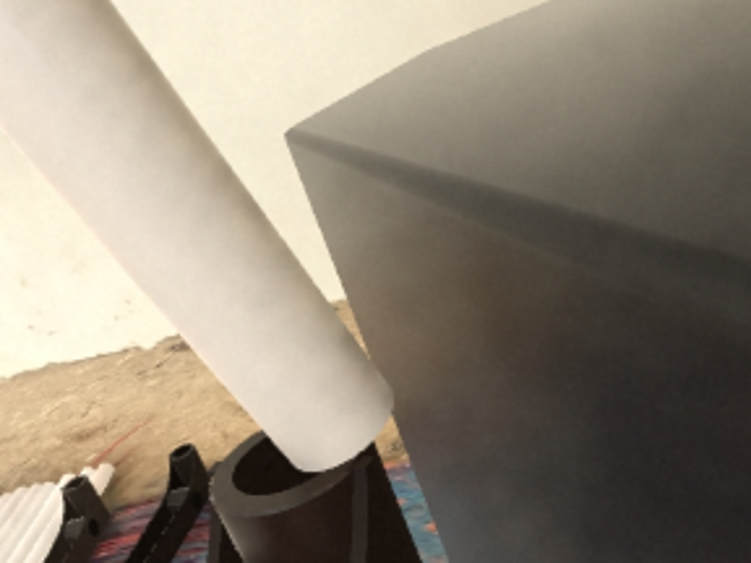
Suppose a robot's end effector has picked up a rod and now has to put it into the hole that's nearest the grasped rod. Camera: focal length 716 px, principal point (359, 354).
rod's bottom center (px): (340, 423)
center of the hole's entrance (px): (288, 457)
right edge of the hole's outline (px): (343, 431)
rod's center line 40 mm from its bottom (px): (81, 97)
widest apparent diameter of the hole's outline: 120 px
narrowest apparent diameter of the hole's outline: 59 px
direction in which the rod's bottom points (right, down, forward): [0.52, 0.72, 0.46]
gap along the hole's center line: 2.9 mm
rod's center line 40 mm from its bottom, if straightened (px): (179, 45)
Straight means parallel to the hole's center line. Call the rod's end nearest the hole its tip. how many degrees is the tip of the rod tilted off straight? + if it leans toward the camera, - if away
-2°
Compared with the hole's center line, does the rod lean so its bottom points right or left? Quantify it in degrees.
right, 13 deg
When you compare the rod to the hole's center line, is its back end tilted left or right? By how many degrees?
left, 13 deg
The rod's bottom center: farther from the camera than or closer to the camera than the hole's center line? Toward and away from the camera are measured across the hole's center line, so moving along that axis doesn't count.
closer
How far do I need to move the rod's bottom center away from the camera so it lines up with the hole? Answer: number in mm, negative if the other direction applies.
3.3
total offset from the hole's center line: 7.5 mm
